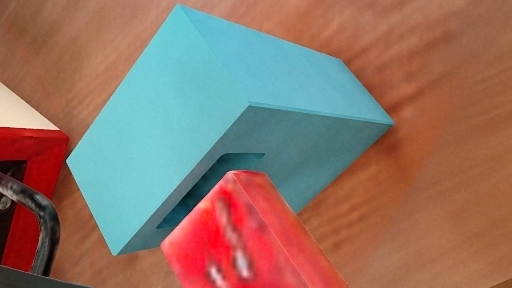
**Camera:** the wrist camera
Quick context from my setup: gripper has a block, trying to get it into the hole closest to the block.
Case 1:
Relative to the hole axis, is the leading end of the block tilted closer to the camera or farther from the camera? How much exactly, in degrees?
Farther, 2°
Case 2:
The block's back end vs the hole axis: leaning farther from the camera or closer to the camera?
Closer
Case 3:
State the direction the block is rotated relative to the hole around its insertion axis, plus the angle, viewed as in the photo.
clockwise, 5°
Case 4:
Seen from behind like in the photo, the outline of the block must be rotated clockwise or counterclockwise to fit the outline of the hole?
counterclockwise
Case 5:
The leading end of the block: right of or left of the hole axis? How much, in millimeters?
Left, 1.8 mm
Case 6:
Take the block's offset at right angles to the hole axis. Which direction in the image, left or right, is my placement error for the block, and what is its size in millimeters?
Left, 1.8 mm
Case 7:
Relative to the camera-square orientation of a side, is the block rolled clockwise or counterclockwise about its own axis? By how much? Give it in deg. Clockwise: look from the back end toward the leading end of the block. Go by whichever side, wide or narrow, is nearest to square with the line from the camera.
Counterclockwise, 31°
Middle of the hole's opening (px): x=210, y=191
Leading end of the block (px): x=211, y=206
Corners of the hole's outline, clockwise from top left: x=223, y=152, x=267, y=152, x=200, y=222, x=153, y=229
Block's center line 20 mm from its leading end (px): x=256, y=276
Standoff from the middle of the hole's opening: 3.8 mm
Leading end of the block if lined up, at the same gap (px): x=218, y=203
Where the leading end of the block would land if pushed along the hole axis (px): x=204, y=194
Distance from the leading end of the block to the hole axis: 1.8 mm
